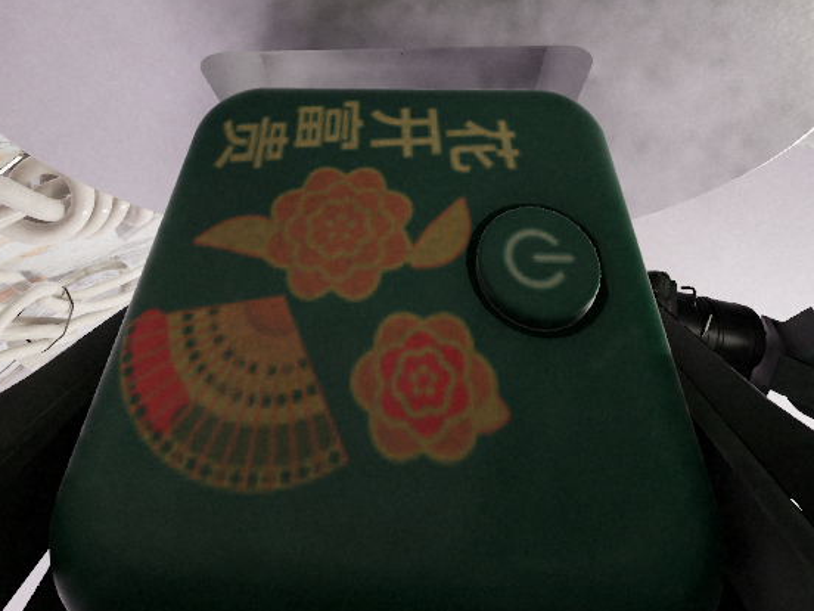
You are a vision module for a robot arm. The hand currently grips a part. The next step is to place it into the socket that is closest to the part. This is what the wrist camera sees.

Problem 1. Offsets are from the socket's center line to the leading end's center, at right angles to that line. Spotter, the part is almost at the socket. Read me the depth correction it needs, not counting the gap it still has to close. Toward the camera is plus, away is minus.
+1.2 mm
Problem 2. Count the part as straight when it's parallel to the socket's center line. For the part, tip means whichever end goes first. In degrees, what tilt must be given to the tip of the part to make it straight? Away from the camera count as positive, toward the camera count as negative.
-13°
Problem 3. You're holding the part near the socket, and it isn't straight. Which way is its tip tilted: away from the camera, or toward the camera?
away
